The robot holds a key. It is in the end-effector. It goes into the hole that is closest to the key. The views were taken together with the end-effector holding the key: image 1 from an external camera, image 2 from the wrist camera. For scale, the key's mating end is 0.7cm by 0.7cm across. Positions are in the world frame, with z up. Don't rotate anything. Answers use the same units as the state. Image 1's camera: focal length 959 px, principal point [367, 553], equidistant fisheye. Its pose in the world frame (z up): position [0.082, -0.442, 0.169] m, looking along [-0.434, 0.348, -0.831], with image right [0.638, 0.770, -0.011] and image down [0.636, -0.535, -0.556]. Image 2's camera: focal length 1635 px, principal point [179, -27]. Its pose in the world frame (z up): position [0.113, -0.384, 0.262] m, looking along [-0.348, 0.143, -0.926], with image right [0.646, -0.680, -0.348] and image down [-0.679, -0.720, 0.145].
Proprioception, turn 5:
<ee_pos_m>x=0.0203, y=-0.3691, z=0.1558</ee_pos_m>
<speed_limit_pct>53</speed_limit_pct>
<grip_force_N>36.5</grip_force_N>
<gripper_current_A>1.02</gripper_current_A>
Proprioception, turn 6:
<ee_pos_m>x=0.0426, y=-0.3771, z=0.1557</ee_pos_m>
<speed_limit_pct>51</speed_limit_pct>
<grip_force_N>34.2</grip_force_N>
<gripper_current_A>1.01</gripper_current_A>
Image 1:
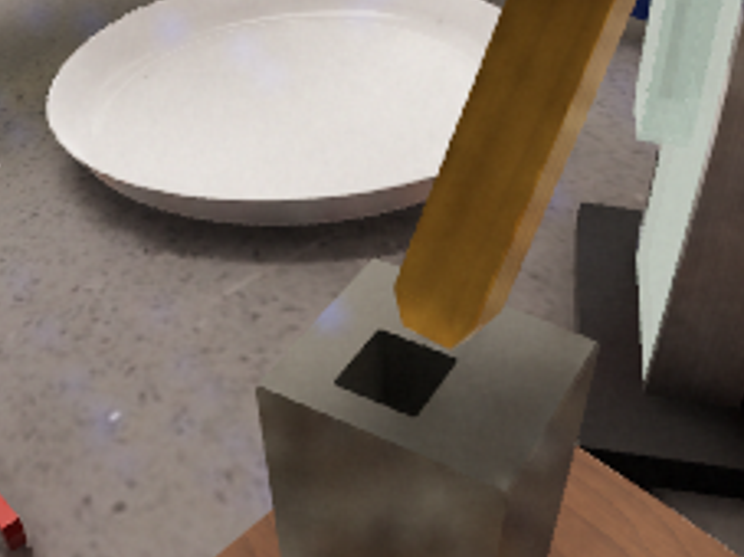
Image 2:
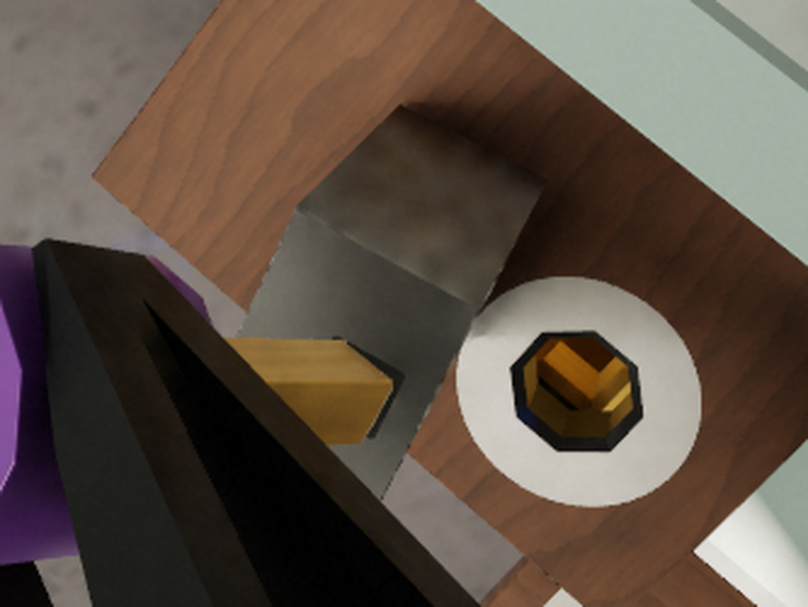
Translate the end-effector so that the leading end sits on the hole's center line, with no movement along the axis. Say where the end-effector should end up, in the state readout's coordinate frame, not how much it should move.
x=0.0379, y=-0.3769, z=0.1557

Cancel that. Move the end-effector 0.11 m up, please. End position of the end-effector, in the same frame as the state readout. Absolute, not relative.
x=0.0426, y=-0.3771, z=0.2657
